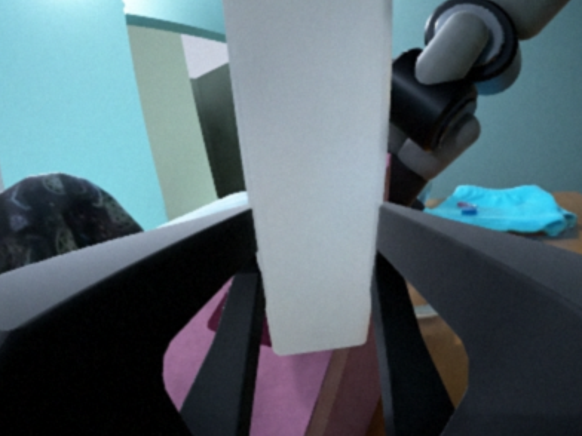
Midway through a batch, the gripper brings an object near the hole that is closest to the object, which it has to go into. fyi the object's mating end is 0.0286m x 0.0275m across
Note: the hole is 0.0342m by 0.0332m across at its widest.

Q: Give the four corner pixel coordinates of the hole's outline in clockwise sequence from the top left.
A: [244, 263], [327, 277], [297, 353], [202, 330]
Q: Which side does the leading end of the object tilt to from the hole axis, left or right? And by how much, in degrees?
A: Left, 1°
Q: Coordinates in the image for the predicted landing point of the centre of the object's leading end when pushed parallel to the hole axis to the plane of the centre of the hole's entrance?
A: [314, 323]
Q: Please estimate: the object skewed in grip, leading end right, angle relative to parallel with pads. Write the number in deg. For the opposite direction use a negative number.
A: 1
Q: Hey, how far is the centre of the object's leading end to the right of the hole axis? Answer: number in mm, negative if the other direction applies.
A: 14
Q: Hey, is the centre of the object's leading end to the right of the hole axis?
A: Yes
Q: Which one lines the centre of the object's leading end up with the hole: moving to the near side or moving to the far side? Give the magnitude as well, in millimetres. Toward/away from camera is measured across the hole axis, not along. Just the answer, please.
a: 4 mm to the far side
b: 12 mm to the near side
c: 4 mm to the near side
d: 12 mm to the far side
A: d
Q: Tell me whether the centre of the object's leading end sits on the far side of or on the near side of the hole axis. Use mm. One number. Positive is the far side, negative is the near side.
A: -12
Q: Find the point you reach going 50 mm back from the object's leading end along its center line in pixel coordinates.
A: [306, 164]
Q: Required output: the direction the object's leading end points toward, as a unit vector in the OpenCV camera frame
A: [0.05, 0.74, 0.67]
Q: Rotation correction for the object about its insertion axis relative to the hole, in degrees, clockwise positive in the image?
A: +27
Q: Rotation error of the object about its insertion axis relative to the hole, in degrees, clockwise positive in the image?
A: -27
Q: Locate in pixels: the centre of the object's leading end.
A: [313, 316]
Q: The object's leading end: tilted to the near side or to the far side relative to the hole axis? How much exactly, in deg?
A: Near side, 2°
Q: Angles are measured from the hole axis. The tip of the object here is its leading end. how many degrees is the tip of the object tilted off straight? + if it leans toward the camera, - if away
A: +2°
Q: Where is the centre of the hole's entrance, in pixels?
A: [267, 302]
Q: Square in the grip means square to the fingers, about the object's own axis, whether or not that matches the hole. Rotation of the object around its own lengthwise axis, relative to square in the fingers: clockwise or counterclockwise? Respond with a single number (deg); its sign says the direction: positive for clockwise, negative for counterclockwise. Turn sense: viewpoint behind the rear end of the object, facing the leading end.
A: -11
